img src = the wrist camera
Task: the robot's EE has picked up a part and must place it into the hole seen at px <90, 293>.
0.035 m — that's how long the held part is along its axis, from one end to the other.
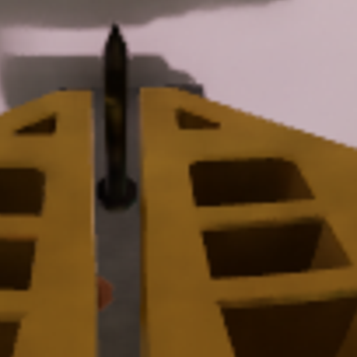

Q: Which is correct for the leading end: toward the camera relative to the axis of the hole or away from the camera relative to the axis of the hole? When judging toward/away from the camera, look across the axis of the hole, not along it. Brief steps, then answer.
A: Leading end at (116, 195), hole at (90, 293)
Gap along the axis ≈ 20.9 mm
Pushed straight in, it lands at (117, 275)
Its miss has a component of 17.1 px away from the camera
Scale that way ≈ 5.05 px/mm
Offset = 17.1 / 5.05 = 3.4 mm
Answer: Away

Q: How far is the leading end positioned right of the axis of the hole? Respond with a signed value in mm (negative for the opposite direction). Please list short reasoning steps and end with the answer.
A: Leading end at (116, 195), hole at (90, 293)
Gap along the axis ≈ 20.9 mm
Pushed straight in, it lands at (117, 275)
Its miss has a component of 26.9 px right
Scale that way ≈ 6.33 px/mm
Offset = 26.9 / 6.33 = 4.2 mm
Answer: +4.2

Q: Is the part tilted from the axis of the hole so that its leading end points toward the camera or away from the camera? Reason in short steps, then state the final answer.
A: Leading end at (116, 195)
30 mm back along its center line: (115, 53)
If it were straight, that would be at (114, 31)
The difference has a component of 20.2 px toward the camera
At about 5.41 px/mm, that's 20.2 / 5.41 = 3.7 mm
Its tail end leans asin(3.7 / 30) = 7° that way, so its leading end points away from the camera
Answer: Away
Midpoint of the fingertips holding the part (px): (116, 111)
